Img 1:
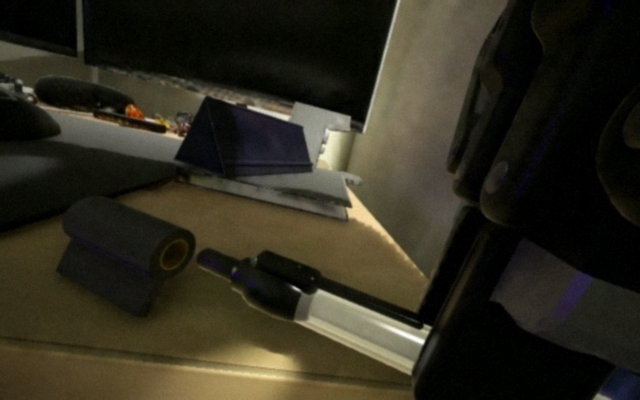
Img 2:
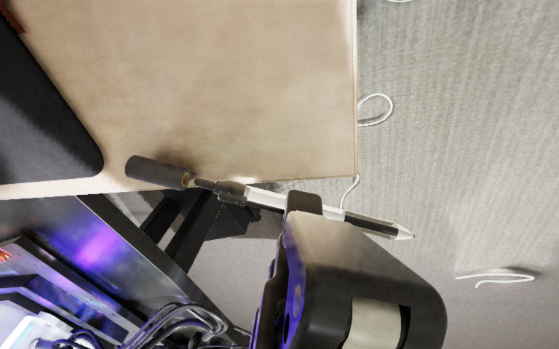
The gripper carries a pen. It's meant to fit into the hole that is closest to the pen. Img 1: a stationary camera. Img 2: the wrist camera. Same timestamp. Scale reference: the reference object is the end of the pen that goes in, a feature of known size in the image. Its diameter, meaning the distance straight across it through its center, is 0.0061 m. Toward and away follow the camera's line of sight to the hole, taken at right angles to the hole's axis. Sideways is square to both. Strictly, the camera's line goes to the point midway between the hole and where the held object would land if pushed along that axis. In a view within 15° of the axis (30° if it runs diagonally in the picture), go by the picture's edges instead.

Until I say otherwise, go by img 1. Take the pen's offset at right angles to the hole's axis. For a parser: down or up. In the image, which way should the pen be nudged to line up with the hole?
down
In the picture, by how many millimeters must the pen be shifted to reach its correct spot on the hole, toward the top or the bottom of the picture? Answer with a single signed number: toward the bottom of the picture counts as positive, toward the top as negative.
+2.5 mm
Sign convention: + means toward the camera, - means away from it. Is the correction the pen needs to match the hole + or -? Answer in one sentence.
The correction is +.
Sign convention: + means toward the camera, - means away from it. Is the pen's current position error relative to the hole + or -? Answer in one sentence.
The error is -.
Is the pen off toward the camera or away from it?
away
